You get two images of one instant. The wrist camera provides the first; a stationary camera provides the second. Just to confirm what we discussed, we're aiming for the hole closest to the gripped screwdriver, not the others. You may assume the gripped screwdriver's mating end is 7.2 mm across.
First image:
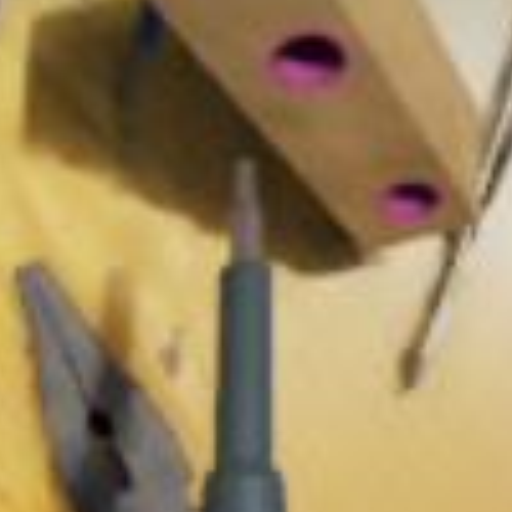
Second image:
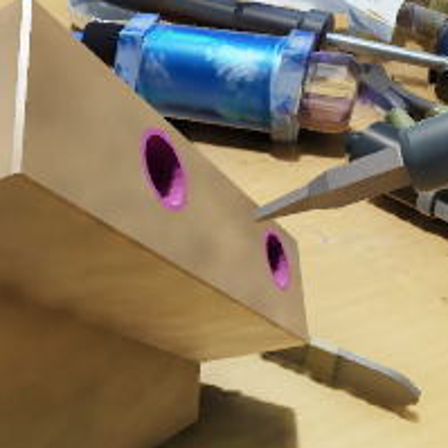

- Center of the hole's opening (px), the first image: (308, 61)
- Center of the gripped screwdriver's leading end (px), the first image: (246, 160)
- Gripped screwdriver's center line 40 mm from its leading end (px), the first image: (244, 429)
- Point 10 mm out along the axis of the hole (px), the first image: (307, 124)
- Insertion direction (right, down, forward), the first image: [0.04, -0.96, 0.27]
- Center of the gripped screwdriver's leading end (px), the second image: (256, 215)
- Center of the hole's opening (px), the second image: (165, 169)
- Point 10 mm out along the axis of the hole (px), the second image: (233, 144)
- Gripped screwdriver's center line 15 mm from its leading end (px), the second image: (384, 171)
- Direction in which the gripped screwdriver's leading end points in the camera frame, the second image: [-0.84, 0.26, 0.48]
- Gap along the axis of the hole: 11.7 mm
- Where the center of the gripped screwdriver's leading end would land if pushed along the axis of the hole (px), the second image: (171, 240)
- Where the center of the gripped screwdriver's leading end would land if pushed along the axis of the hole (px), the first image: (248, 89)

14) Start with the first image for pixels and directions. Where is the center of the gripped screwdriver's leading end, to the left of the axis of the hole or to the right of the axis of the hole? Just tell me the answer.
Left

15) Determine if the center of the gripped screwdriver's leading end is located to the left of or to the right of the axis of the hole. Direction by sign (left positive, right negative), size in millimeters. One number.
8.2

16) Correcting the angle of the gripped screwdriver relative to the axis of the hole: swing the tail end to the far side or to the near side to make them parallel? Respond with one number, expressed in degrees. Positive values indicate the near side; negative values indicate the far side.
-2

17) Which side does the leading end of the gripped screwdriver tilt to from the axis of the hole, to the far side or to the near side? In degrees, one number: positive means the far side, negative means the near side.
2

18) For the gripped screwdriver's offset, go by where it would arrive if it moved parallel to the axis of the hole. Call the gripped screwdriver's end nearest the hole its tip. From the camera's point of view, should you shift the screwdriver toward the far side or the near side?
The near side

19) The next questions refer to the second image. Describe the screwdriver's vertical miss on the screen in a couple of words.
Too far down

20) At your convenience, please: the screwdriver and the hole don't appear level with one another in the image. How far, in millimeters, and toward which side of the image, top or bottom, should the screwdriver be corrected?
Toward the top, 8.8 mm
